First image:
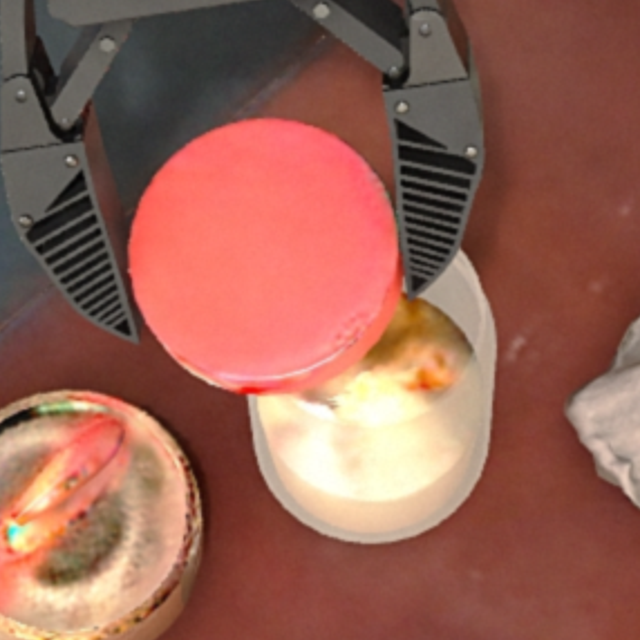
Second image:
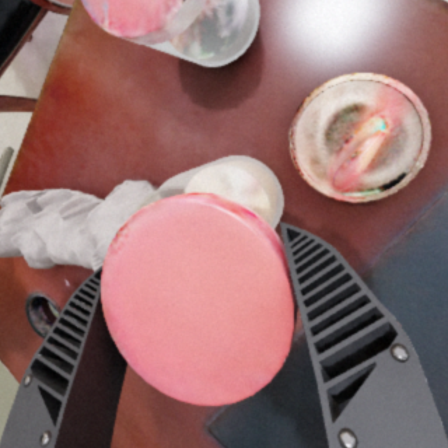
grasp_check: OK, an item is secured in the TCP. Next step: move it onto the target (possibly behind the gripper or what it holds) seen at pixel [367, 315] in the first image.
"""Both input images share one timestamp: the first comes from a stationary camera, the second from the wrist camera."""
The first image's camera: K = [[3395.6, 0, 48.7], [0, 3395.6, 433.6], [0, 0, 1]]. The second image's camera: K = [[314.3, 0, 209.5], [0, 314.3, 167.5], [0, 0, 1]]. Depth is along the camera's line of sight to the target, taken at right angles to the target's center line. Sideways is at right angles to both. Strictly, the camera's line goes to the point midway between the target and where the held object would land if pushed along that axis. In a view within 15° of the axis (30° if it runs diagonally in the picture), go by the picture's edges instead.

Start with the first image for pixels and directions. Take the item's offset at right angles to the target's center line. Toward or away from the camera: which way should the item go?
Toward the camera

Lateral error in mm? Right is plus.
-25 mm

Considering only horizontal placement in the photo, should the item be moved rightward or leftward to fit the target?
It should be moved rightward.

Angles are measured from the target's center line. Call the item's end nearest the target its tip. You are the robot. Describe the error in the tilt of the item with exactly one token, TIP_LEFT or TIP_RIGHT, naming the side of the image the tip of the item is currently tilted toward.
TIP_RIGHT

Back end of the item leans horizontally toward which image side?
Left

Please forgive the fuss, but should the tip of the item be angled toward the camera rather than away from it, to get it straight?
Yes

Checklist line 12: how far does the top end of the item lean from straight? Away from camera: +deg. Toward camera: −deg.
-7°
